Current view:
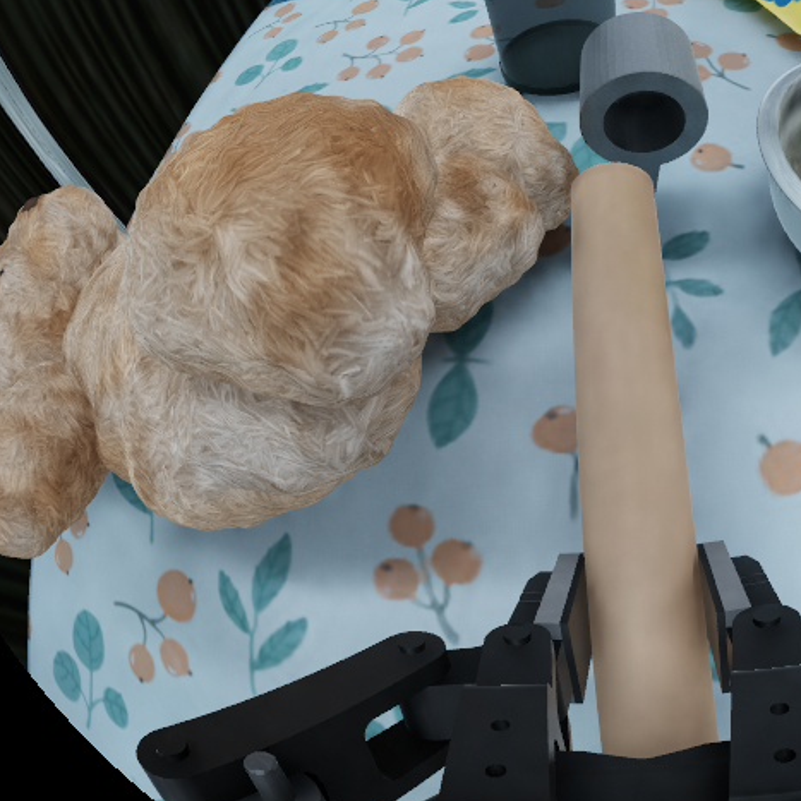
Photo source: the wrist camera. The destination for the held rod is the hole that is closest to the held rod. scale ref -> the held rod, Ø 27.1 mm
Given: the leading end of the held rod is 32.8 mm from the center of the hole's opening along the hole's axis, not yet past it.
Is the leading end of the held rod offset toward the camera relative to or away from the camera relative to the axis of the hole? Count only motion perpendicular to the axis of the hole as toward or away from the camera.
Toward
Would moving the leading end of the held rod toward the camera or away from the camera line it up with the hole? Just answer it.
Away
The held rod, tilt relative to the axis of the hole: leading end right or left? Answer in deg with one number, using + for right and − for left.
-1
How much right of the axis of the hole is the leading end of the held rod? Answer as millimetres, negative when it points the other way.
-13.1
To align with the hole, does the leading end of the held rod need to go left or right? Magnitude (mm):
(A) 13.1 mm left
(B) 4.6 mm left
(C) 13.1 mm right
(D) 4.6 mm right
C
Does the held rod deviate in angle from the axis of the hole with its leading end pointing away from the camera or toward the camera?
Toward
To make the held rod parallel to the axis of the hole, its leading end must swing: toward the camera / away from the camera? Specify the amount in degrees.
Away, 3 degrees
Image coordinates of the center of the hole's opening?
(644,123)
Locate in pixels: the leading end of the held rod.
(612,187)
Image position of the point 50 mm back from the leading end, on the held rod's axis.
(621,327)
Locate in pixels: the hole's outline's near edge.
(642,90)
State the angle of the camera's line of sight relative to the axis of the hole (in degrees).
42 degrees
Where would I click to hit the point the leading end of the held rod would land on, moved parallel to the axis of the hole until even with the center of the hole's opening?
(609,121)
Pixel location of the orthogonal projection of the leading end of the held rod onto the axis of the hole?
(651,188)
